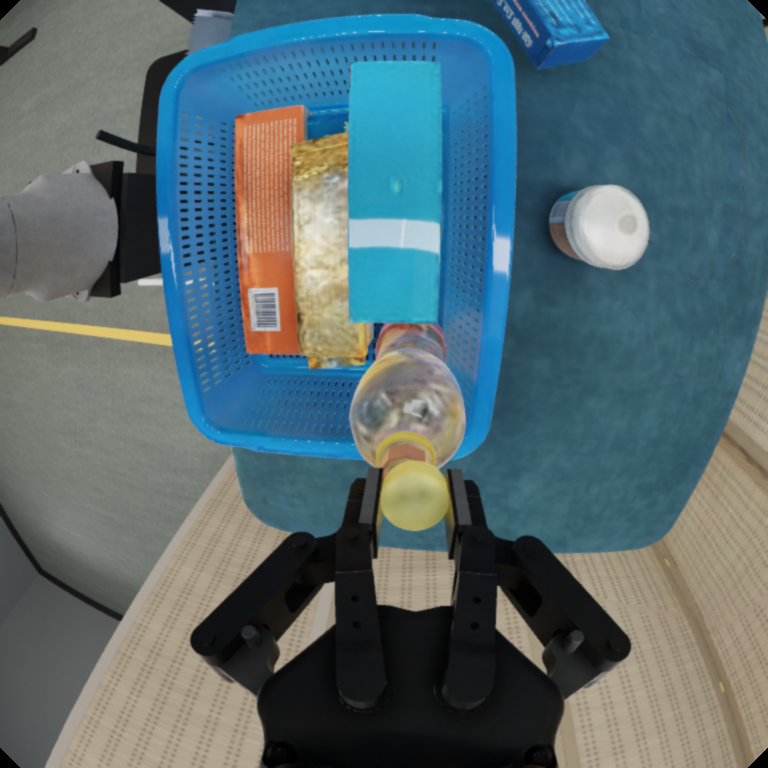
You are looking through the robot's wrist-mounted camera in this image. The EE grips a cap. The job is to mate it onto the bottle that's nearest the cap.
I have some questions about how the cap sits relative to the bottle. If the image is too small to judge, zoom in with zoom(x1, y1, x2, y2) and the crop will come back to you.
zoom(340, 420, 480, 560)
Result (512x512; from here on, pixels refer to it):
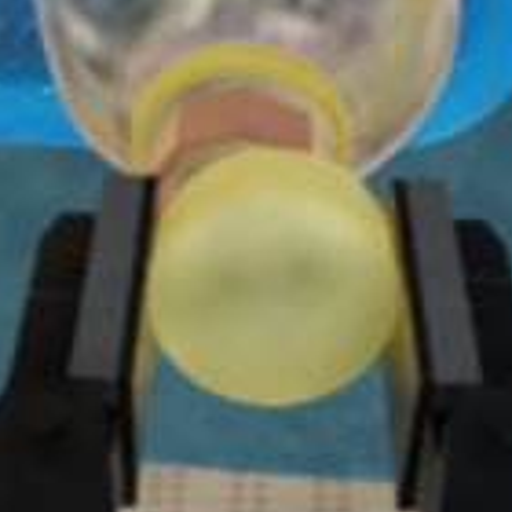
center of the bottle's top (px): (237, 205)
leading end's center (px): (273, 252)
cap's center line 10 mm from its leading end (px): (273, 290)
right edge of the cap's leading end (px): (390, 254)
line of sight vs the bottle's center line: 39°
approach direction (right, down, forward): [0.08, -0.41, 0.91]
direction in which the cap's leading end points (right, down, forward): [0.08, -0.18, 0.98]
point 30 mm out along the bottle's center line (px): (227, 372)
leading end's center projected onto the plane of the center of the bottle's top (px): (274, 218)

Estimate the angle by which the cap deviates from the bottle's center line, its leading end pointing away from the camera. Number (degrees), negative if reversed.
14

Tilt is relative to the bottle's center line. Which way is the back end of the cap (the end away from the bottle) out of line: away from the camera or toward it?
Toward it

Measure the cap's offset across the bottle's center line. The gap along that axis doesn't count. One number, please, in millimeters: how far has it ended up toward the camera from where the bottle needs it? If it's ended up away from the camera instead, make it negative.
-2.0 mm

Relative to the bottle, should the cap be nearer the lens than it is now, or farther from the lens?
Nearer
